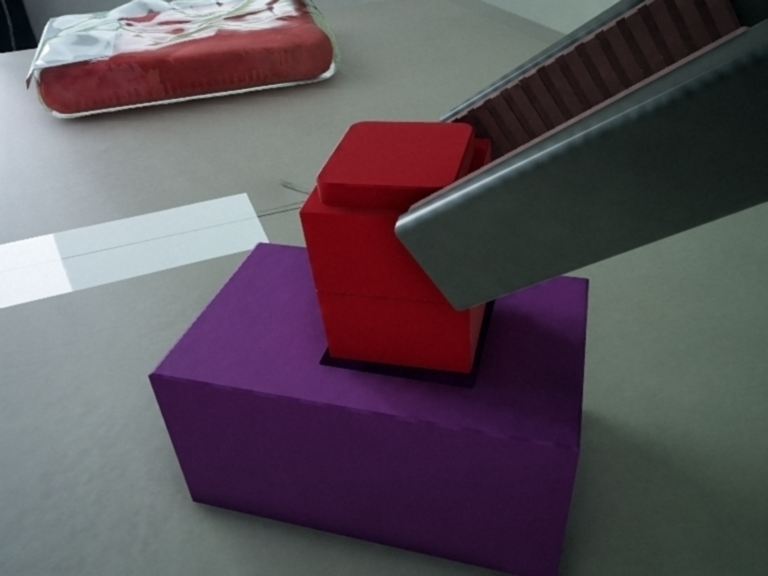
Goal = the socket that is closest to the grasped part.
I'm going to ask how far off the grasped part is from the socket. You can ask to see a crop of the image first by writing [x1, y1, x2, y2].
[130, 140, 540, 550]
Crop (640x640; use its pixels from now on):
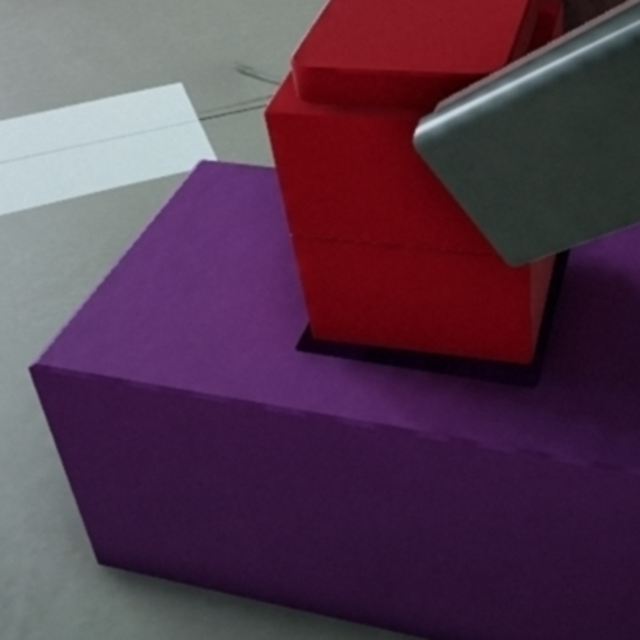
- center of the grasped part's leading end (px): [443, 276]
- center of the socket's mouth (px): [441, 291]
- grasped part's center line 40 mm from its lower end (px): [419, 40]
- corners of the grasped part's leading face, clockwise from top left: [372, 204], [563, 220], [531, 365], [311, 339]
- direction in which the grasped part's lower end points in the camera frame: [0.10, 0.77, 0.62]
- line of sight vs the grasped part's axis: 49 deg
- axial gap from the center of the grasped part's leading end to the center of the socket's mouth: 2.9 mm
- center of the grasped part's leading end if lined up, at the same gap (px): [440, 276]
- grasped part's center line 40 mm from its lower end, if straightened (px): [435, 31]
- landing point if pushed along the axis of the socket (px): [444, 291]

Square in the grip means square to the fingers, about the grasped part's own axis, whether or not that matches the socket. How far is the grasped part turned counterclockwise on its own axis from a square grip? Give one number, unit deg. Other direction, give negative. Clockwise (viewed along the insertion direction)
-1

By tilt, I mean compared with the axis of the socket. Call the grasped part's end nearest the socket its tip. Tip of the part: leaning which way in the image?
Right

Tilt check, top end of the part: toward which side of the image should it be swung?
Right

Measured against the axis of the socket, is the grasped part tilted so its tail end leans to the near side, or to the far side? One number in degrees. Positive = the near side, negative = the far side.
3
